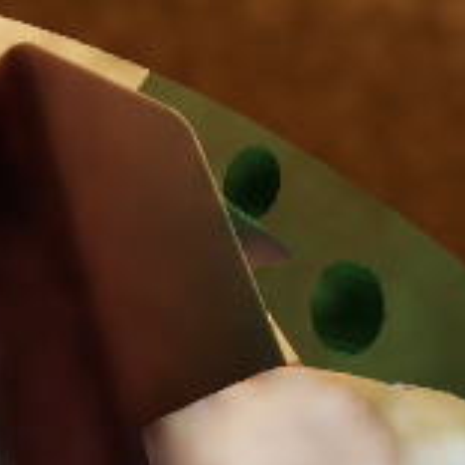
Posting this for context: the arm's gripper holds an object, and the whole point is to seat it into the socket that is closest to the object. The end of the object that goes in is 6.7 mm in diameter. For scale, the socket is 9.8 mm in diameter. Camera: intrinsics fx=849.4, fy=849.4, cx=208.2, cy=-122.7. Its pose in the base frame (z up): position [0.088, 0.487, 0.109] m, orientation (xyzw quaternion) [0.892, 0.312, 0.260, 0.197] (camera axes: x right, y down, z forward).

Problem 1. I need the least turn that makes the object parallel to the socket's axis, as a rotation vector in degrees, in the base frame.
[0, -6, 5]
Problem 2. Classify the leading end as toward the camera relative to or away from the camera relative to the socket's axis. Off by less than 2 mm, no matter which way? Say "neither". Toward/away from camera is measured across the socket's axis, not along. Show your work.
Leading end at (285, 255), socket at (346, 306)
Gap along the axis ≈ 9.0 mm
Pushed straight in, it lands at (333, 270)
Its miss has a component of 19.9 px away from the camera
Scale that way ≈ 7.38 px/mm
Offset = 19.9 / 7.38 = 2.7 mm
Answer: Away
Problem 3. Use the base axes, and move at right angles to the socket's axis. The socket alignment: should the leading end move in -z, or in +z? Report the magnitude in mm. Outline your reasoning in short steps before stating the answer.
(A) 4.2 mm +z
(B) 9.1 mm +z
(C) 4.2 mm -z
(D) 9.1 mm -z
Move down in the image ≈ 3.3 mm, along [0.00, -0.74, 0.67]
Move away from the camera ≈ -2.7 mm, along [0.00, -0.67, -0.74]
z: 3.3 × 0.67 + -2.7 × -0.74 = 4.2 mm
Answer: A
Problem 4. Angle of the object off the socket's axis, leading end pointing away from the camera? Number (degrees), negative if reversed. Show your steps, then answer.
Leading end at (285, 255)
10 mm back along its center line: (234, 239)
If it were straight, that would be at (224, 236)
The difference has a component of 9.3 px toward the camera
At about 7.25 px/mm, that's 9.3 / 7.25 = 1.3 mm
Its back end leans asin(1.3 / 10) = 7° that way, so its leading end points away from the camera
Answer: 7
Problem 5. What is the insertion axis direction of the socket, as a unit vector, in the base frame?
[1.00, 0.00, 0.00]
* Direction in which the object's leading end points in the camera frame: [0.58, 0.46, 0.68]
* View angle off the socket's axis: 35 degrees
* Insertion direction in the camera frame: [0.67, 0.45, 0.59]
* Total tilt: 7 degrees
